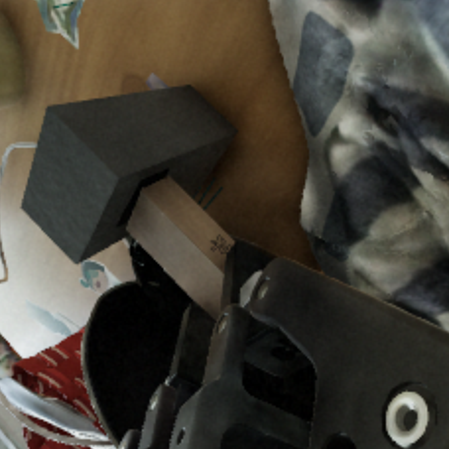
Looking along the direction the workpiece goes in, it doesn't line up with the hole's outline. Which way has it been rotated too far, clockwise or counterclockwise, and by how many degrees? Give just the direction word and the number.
counterclockwise 7
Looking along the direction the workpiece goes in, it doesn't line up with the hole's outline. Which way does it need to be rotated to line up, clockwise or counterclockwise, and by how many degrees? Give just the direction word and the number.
clockwise 7
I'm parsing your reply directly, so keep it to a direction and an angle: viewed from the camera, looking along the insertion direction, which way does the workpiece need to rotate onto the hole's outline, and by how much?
clockwise 7°
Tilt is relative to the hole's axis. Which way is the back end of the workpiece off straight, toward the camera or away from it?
Toward the camera, by 3°.
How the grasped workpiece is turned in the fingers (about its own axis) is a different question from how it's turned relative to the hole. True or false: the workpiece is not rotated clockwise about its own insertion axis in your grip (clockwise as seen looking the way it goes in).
True
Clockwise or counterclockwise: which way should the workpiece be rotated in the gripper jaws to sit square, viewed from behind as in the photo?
Clockwise
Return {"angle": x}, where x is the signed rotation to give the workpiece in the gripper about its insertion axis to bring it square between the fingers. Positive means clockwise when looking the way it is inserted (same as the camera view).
{"angle": 18}
